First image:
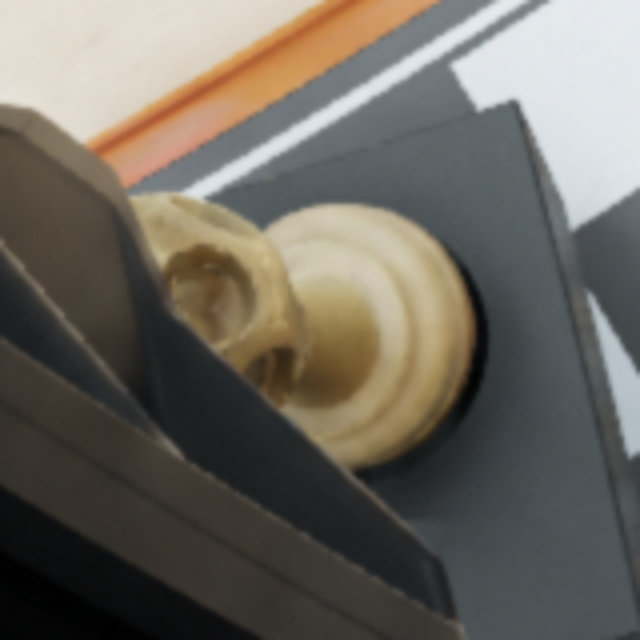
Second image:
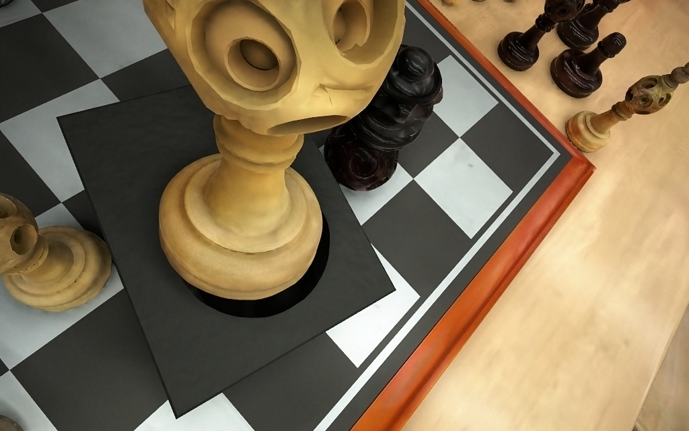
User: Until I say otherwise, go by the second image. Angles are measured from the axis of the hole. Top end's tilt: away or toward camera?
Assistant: away
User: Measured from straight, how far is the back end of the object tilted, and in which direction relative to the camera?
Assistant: 15.7°, away from the camera
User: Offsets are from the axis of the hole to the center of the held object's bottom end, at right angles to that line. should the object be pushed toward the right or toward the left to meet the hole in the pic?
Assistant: toward the right
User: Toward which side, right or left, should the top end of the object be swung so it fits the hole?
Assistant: left
